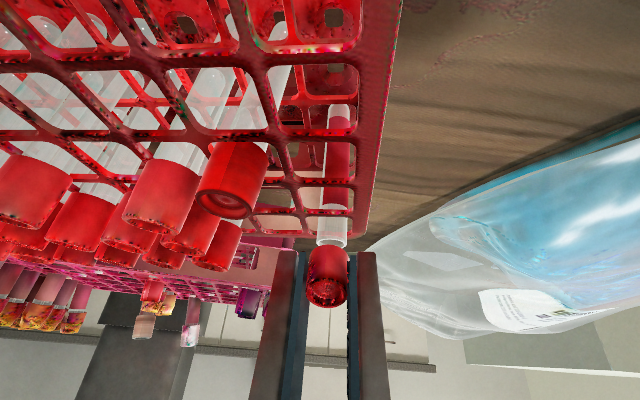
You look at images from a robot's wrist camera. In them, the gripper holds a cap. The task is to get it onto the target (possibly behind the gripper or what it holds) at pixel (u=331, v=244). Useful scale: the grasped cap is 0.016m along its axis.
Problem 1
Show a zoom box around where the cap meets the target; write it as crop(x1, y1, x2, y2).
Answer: crop(270, 210, 380, 320)
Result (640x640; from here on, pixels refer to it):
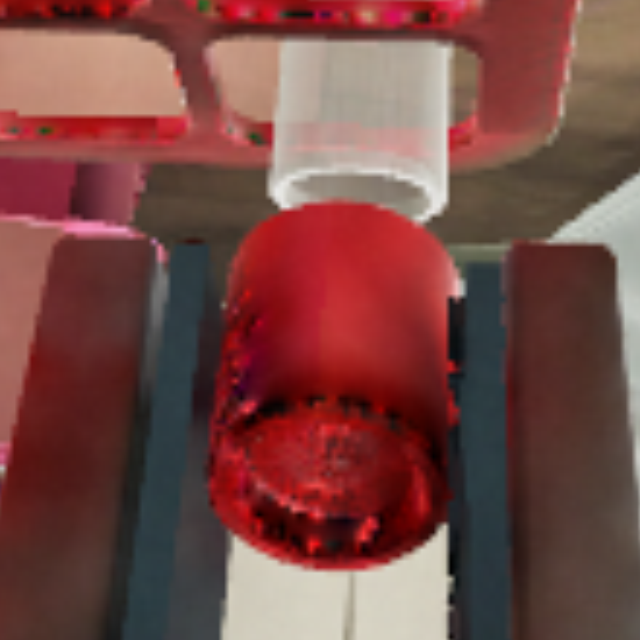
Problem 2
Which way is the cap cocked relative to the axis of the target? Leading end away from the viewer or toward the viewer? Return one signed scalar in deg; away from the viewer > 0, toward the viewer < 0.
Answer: 28.2
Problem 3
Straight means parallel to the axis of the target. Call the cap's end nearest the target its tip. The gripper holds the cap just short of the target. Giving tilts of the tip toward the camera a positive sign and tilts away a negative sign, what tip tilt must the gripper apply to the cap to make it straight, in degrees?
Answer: +28.2°
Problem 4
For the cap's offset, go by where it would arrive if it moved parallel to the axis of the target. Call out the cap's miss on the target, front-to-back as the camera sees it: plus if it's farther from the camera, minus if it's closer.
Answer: +2.2 mm
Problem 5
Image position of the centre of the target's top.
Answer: (357, 199)
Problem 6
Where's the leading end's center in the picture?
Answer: (344, 284)
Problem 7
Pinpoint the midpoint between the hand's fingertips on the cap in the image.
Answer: (337, 329)
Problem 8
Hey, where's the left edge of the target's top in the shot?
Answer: (267, 194)
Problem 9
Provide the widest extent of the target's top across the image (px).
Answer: 179 px
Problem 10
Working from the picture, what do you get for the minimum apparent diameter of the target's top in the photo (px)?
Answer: 64 px
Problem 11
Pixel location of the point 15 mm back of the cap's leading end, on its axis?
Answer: (329, 475)
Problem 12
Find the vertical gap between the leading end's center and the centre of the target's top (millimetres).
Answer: 4.9 mm
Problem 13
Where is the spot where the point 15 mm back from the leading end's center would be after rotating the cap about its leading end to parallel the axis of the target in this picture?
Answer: (330, 533)
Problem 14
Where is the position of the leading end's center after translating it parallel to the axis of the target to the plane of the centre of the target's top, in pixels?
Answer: (348, 211)
